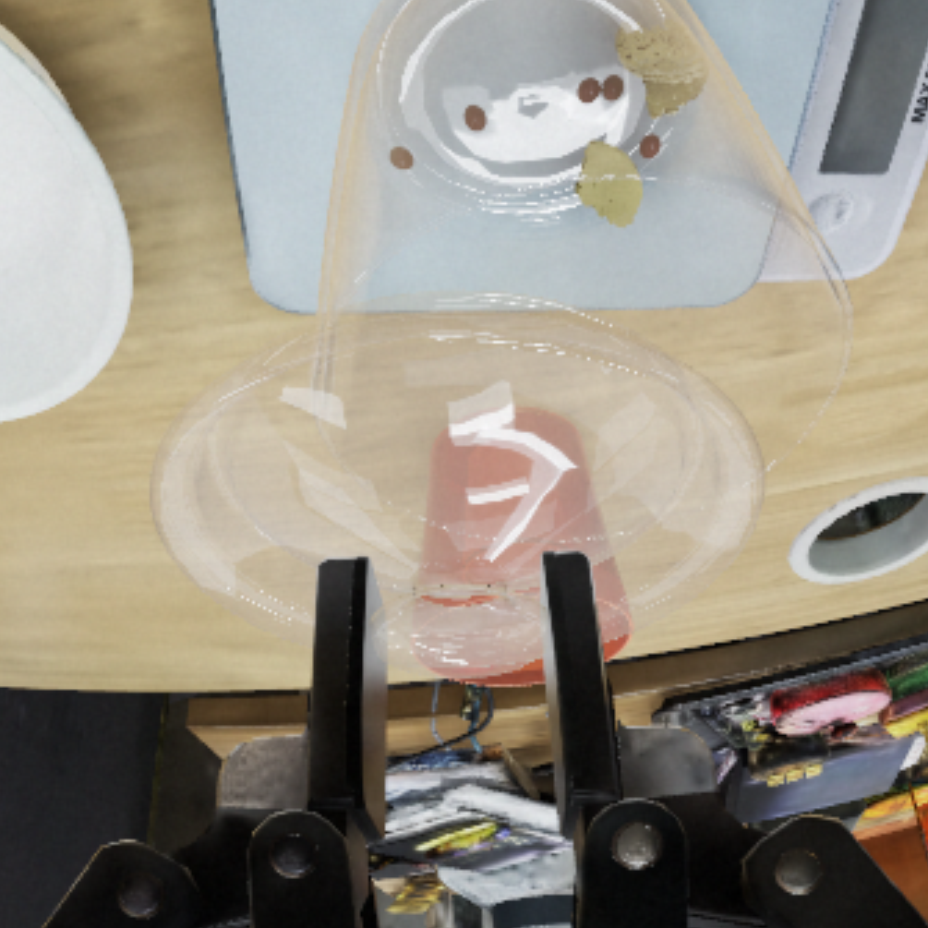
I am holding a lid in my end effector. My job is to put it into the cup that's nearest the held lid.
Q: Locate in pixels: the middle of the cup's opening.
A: [589, 397]
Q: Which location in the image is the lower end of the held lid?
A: [456, 470]
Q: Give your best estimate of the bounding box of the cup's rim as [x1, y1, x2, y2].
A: [319, 182, 844, 540]
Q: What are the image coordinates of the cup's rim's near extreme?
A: [581, 182]
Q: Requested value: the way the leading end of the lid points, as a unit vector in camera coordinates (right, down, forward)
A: [-0.04, -0.65, 0.76]
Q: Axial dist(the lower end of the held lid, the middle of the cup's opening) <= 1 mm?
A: no
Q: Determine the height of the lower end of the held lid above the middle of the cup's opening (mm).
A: 7.2 mm
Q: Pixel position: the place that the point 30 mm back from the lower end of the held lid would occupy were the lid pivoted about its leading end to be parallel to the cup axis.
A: [465, 640]
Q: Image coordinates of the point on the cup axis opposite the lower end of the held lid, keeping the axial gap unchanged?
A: [595, 433]
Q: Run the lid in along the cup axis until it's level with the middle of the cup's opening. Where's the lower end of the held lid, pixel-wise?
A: [455, 435]
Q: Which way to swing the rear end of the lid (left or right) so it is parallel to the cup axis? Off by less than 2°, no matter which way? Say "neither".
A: neither
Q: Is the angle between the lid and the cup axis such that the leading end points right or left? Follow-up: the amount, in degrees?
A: right, 1°
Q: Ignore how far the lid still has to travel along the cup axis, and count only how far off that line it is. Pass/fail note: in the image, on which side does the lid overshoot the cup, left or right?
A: Left
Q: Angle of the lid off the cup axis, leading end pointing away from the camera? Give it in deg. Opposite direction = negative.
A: 0
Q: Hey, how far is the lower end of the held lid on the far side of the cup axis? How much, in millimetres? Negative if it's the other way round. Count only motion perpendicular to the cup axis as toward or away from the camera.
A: 5.6
